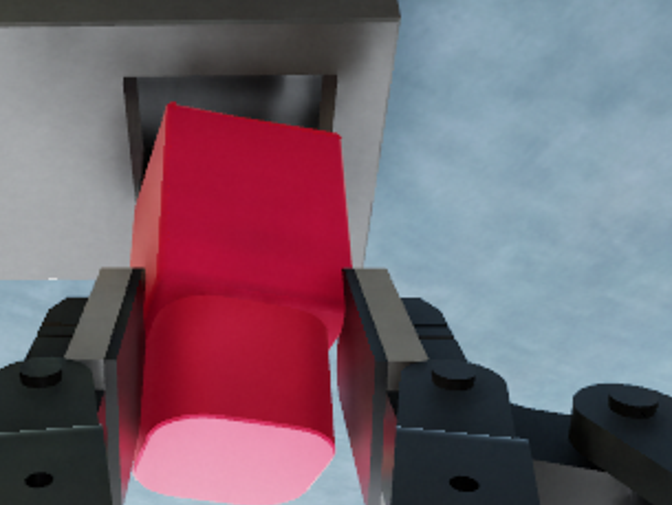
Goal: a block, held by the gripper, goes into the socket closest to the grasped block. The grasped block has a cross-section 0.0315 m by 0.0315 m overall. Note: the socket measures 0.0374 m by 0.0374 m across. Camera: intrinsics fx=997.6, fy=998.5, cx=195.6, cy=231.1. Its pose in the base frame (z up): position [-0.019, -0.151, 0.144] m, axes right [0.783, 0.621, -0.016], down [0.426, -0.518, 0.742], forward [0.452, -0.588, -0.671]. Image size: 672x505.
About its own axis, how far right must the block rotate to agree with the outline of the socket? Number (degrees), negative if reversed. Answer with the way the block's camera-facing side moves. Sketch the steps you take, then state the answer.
Across its leading end, its midline runs from (149, 159) to (313, 189)
Matched to the socket, that would run from (148, 175) to (318, 175)
So it's rolled about 15° right
=> -15
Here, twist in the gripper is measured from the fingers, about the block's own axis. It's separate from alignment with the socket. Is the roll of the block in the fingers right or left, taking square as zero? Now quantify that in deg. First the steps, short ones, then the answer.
Across its leading end, its midline runs from (149, 159) to (313, 189)
Square in the fingers, that would run from (148, 175) to (318, 175)
So it's rolled about 15° right
=> right, 15°
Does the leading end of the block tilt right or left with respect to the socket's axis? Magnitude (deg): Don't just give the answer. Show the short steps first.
Leading end at (232, 175)
50 mm back along its center line: (232, 418)
If it were straight, that would be at (235, 407)
The difference has a component of 3.4 px left
At about 6.55 px/mm, that's 3.4 / 6.55 = 0.5 mm
Its back end leans asin(0.5 / 50) = 1° that way, so its leading end points right
=> right, 1°
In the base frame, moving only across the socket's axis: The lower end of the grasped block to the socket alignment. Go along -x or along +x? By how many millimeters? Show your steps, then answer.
Move right ≈ -0.5 mm, along [0.76, 0.65, 0.00]
Move to the far side ≈ -1.5 mm, along [0.65, -0.76, 0.00]
x: -0.5 × 0.76 + -1.5 × 0.65 = -1.4 mm
=> -x, 1.4 mm
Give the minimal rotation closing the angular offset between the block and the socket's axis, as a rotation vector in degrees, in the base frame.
[-3, -2, 0]
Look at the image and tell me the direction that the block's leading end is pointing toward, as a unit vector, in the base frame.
[-0.03, 0.06, -1.00]
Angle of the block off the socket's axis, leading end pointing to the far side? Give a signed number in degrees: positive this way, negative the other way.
-4
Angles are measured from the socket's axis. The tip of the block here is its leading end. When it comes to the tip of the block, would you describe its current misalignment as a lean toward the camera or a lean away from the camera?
Toward
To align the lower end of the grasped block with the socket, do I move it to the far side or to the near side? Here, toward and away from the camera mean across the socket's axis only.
near side
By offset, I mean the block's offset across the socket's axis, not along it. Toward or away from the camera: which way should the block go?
Toward the camera
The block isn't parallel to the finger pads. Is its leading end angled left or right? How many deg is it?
0°
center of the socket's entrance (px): (230, 154)
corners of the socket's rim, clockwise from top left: (122, 76), (338, 74), (323, 221), (137, 222)
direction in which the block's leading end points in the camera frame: [0.02, -0.78, 0.62]
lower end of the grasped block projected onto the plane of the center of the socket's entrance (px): (232, 160)
